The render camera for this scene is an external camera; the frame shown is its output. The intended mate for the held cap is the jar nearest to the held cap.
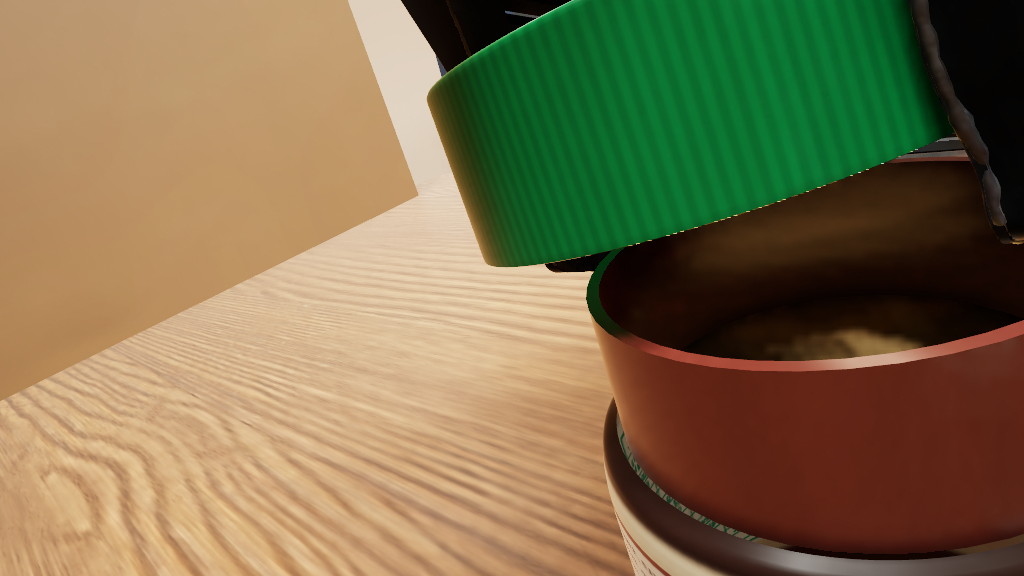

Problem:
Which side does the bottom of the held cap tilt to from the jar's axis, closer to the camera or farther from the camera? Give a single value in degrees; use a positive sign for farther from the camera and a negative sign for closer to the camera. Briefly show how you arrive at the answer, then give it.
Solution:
If it were straight, the held cap would be seen about 75° from end-on
It's seen about 83° from end-on
Its tail end leans 83 - 75 = 8° farther from the camera, so its bottom points closer to the camera
So: -8

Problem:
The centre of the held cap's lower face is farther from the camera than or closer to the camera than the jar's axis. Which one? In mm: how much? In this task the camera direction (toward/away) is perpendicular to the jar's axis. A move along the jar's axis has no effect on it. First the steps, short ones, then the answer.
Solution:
Bottom at (716, 174), jar at (822, 239)
Gap along the axis ≈ 8.1 mm
Pushed straight on, it lands at (727, 228)
Its miss has a component of 27.6 px farther from the camera
Scale that way ≈ 2.73 px/mm
Offset = 27.6 / 2.73 = 10.1 mm
So: Farther, 10.1 mm

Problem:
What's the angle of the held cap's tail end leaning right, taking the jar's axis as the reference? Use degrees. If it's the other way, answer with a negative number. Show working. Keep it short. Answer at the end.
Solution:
Bottom at (716, 174)
20 mm back along its center line: (671, 29)
If it were straight, that would be at (686, 23)
The difference has a component of 17.4 px left
At about 8.17 px/mm, that's 17.4 / 8.17 = 2.1 mm
Its tail end leans asin(2.1 / 20) = 6° that way, so its bottom points right
So: -6
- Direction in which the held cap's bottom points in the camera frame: [0.35, 0.92, 0.18]
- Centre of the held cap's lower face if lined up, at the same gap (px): (813, 176)
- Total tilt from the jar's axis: 10°
